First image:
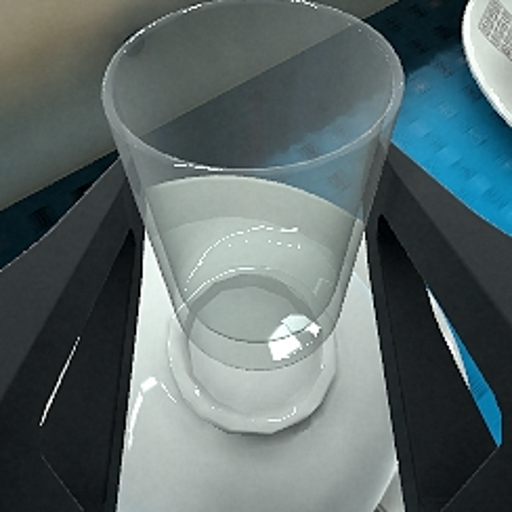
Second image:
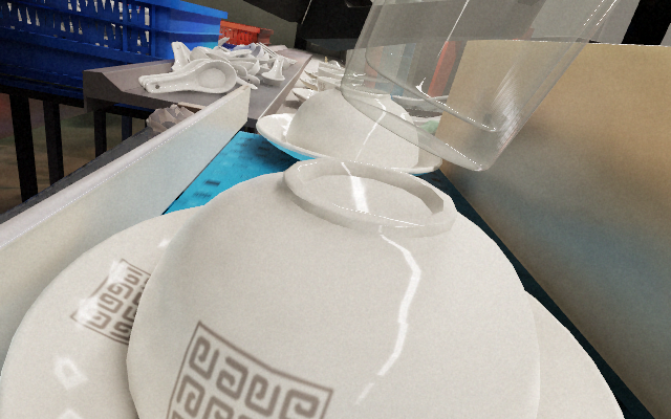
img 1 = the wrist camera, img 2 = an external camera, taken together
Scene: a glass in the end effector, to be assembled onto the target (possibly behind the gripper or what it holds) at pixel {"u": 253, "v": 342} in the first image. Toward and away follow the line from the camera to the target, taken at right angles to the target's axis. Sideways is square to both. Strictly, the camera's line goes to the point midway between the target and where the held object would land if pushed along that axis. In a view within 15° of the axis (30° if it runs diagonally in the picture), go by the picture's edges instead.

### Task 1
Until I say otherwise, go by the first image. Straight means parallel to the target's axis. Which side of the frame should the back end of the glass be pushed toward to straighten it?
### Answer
Right
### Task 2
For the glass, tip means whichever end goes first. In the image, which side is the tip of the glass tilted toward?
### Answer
Right
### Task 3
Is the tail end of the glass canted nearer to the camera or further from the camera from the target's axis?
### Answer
further
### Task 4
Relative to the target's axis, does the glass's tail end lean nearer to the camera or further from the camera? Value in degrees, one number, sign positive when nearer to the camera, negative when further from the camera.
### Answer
-8
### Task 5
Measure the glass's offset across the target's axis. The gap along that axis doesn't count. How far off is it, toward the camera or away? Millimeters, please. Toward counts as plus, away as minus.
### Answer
-5.3 mm
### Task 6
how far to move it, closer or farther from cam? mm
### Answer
closer, 5.3 mm
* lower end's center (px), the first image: (256, 298)
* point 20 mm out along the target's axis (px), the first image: (265, 318)
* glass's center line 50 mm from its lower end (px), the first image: (253, 146)
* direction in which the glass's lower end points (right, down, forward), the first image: [0.06, 0.68, 0.73]
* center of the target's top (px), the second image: (370, 185)
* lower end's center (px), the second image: (410, 132)
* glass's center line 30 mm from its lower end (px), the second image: (481, 8)
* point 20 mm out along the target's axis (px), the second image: (389, 108)
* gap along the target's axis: 15.9 mm
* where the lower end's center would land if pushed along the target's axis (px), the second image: (393, 192)
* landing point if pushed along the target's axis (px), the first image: (248, 319)
